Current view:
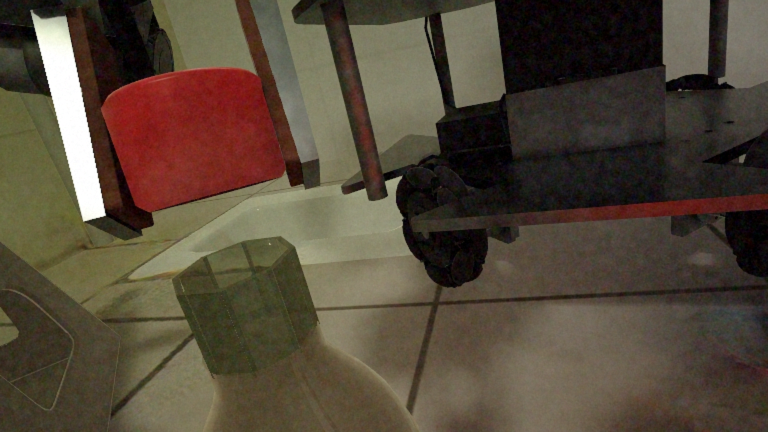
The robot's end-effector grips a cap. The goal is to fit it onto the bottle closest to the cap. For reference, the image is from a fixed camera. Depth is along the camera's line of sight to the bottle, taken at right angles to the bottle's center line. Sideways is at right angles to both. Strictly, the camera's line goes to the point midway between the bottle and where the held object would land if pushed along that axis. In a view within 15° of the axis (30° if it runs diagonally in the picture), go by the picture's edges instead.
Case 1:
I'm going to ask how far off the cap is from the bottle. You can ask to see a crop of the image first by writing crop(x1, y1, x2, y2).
crop(60, 30, 370, 340)
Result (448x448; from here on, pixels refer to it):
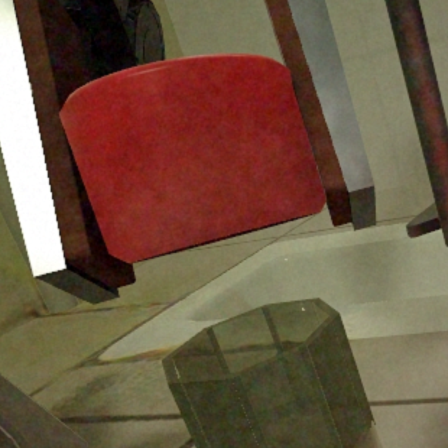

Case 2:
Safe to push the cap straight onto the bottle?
No. Tilt the cap's back end 2 deg to the left and 11 deg nearer to the camera, pivoting on its bottom. Move the cap 2.1 mm to the left and 7.1 mm nearer to the camera. Then slide it straight on.

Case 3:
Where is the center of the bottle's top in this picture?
(251, 336)

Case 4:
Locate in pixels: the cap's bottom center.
(229, 236)

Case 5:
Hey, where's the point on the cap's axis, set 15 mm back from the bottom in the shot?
(197, 138)

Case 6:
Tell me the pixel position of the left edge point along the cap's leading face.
(118, 266)

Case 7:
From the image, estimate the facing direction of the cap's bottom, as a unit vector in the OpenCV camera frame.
[0.26, 0.96, 0.13]

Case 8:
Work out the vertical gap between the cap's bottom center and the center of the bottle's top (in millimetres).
13.5

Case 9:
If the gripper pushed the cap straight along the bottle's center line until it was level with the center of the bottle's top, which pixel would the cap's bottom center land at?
(259, 317)

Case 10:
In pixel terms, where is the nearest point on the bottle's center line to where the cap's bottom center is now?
(218, 250)
